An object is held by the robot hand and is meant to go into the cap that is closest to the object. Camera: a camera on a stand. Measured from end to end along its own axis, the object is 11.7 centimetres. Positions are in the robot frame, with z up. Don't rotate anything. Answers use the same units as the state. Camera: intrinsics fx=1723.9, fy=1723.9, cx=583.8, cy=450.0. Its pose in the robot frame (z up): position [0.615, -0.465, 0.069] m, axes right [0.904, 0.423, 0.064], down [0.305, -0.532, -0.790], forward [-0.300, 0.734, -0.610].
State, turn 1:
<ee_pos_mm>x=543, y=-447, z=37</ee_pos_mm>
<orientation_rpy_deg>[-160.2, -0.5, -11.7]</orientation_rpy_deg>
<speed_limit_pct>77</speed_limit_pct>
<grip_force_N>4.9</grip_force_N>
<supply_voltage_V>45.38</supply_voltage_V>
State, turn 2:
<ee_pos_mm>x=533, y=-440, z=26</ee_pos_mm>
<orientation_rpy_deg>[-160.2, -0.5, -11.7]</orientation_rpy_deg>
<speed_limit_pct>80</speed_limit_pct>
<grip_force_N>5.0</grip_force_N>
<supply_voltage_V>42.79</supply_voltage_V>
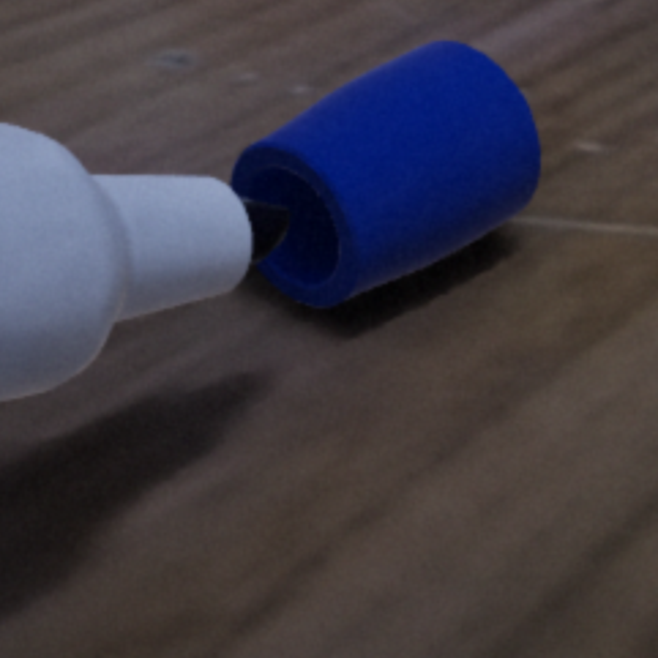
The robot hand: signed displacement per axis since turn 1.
x=-10, y=7, z=-11
